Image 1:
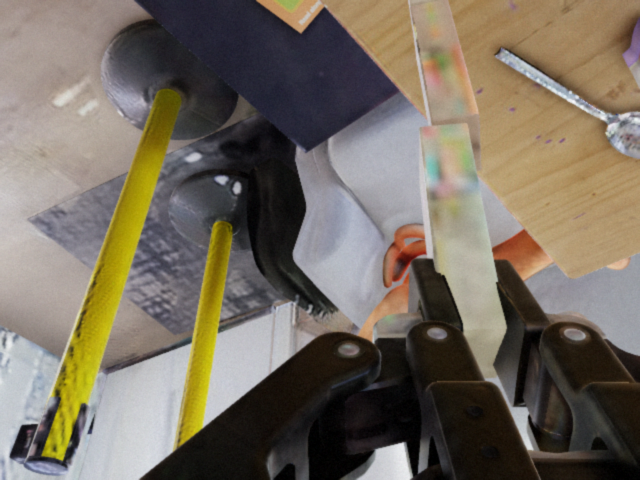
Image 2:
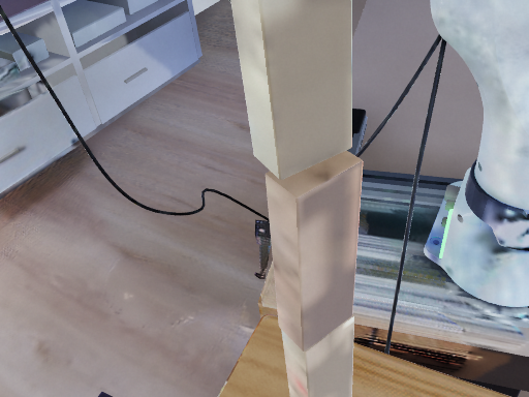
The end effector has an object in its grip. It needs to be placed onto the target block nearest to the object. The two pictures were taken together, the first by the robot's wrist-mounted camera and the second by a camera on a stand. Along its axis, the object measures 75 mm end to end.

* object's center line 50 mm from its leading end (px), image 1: (460,274)
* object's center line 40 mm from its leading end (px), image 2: (294,17)
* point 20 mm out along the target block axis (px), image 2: (312,106)
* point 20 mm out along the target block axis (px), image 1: (466,189)
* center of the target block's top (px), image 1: (457,147)
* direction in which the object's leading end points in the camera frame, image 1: [0.03, -0.76, 0.65]
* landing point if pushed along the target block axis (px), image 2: (303,158)
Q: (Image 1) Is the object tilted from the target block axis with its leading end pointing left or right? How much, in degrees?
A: right, 1°
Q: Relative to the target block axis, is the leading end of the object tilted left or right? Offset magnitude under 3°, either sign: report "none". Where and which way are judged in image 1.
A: none
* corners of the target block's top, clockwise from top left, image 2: (263,172), (329,137), (364,160), (297,199)
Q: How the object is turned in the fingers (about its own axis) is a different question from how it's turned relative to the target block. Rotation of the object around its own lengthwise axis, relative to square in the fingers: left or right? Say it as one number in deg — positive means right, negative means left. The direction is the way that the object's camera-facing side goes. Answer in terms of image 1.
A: -7
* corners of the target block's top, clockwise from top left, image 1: (430,121), (479,113), (482,171), (437,178)
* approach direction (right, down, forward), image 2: [0.08, 0.75, 0.66]
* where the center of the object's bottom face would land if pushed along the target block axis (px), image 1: (441,149)
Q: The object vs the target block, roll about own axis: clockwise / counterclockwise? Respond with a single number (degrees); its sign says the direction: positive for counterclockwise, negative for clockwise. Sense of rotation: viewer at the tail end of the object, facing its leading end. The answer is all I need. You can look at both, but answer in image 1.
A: -6
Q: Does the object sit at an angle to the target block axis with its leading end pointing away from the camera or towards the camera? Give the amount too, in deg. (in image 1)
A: 0°
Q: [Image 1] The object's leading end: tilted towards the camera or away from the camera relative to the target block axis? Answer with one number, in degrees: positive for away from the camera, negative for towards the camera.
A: 0
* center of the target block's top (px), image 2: (314,166)
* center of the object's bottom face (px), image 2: (302,152)
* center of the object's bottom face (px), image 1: (442,153)
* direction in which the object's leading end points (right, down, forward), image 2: [0.10, 0.75, 0.65]
